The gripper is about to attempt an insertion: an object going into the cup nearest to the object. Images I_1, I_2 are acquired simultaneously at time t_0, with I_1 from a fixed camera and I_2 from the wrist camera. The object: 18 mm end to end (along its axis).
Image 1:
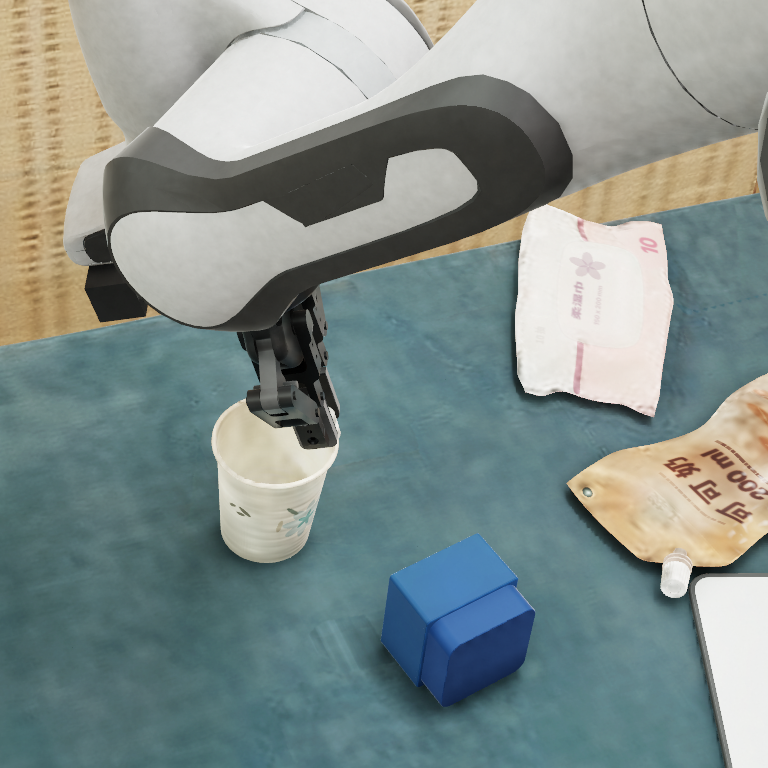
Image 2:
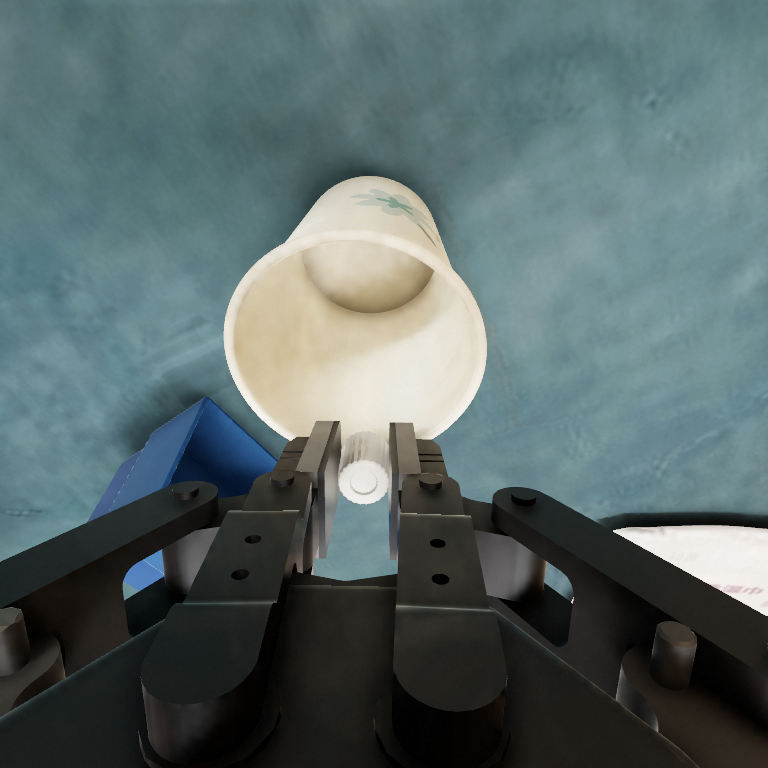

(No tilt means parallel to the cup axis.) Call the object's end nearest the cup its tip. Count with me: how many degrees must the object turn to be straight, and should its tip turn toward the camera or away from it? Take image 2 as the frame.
14 degrees, toward the camera.
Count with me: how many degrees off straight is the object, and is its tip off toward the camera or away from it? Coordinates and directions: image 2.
14 degrees, away from the camera.
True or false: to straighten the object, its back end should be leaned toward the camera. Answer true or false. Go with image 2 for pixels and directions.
false
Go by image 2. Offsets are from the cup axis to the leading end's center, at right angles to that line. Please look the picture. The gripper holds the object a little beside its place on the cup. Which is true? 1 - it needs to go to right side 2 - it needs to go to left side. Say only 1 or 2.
2
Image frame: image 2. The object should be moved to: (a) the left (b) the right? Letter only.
a
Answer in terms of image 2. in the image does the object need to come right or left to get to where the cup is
left
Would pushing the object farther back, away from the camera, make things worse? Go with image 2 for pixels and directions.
Yes
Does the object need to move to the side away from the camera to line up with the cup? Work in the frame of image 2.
No
